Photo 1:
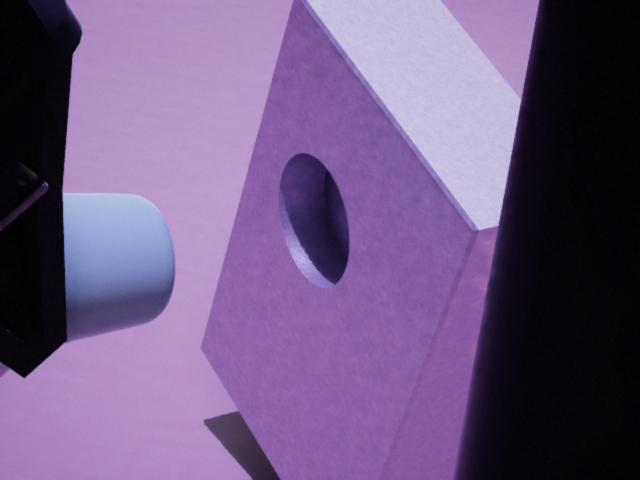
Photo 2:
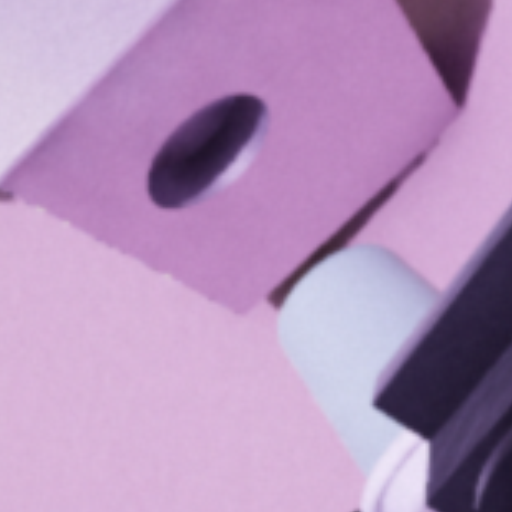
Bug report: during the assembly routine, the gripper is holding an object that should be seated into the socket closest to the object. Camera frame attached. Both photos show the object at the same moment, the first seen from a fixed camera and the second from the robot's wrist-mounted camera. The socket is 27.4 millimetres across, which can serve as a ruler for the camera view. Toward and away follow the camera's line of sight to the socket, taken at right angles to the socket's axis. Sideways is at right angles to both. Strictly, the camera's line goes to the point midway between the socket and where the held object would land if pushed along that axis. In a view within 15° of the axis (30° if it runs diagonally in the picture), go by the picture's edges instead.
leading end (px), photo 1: (144, 258)
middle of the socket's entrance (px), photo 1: (313, 220)
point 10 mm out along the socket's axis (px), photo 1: (269, 230)
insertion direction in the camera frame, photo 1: [0.86, -0.19, 0.48]
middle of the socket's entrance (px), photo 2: (209, 153)
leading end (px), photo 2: (334, 295)
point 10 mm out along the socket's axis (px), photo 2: (240, 189)
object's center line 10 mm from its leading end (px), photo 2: (368, 334)
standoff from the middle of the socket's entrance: 37.7 mm
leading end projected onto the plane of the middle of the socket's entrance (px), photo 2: (210, 152)
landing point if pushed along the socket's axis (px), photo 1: (314, 221)
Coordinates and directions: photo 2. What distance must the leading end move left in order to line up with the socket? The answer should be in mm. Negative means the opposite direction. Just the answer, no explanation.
0.3
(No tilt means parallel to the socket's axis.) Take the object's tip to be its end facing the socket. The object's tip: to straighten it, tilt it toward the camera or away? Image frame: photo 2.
Toward, by 9°.
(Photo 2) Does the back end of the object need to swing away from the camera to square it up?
Yes
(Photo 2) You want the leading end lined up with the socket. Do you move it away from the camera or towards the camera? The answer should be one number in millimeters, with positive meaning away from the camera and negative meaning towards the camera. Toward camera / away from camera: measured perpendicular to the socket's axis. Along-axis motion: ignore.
0.2
